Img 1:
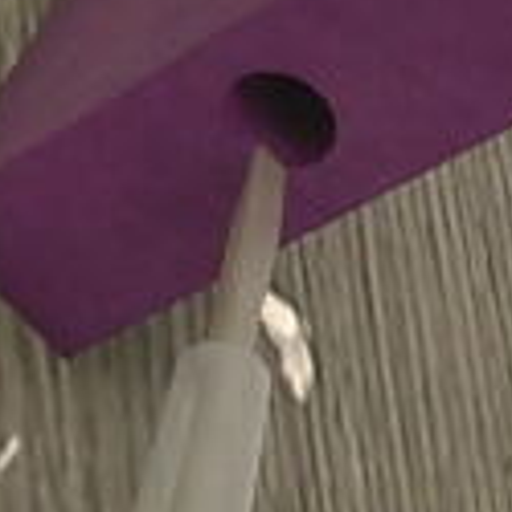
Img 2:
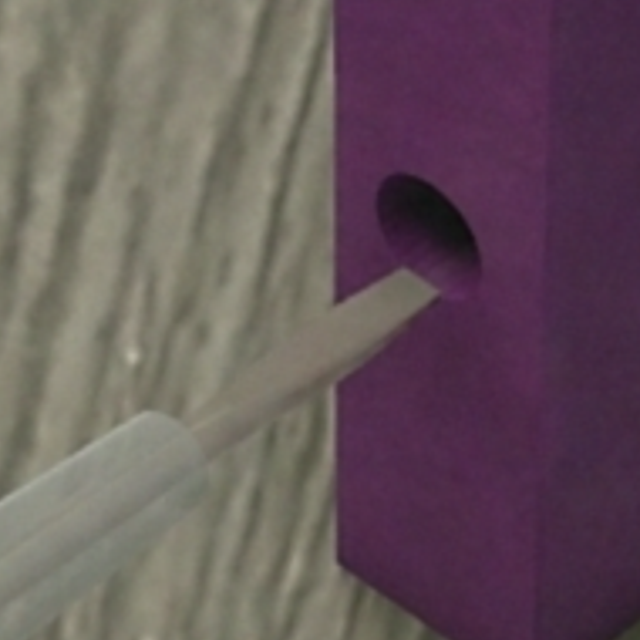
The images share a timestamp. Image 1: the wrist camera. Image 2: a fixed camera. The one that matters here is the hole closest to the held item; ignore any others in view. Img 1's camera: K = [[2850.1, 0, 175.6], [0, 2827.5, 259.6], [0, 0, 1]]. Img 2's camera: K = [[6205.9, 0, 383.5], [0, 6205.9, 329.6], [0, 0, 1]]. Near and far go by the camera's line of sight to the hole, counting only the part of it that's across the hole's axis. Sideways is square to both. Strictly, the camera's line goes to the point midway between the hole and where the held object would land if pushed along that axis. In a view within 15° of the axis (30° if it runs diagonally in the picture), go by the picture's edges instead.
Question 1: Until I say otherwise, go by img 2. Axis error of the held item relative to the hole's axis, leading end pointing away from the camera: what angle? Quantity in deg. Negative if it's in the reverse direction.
10
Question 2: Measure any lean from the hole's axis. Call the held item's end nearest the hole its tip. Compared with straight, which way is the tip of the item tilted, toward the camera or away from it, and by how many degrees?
Away from the camera, 10°
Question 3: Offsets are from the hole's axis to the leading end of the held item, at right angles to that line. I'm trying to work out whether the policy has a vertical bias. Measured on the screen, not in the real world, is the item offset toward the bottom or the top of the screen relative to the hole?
Bottom
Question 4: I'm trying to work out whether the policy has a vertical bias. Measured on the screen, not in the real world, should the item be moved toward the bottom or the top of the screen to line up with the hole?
Top
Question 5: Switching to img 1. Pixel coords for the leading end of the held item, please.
[271, 159]
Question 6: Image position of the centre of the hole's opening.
[279, 120]
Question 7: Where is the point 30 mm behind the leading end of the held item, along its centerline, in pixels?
[208, 445]
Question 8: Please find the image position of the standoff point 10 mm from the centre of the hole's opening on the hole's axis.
[235, 205]
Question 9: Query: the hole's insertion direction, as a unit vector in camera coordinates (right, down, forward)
[0.33, -0.63, 0.71]
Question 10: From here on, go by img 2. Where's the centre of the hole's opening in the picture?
[428, 237]
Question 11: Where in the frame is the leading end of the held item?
[422, 283]
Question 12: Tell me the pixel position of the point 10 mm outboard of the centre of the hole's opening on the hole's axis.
[309, 321]
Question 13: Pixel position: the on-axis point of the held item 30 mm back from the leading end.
[92, 513]
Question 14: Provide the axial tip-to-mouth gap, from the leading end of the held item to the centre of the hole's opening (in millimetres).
2 mm
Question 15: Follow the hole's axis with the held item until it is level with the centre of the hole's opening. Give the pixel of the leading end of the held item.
[447, 265]
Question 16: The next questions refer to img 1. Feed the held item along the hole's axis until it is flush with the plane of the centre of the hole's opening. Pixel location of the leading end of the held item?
[280, 141]
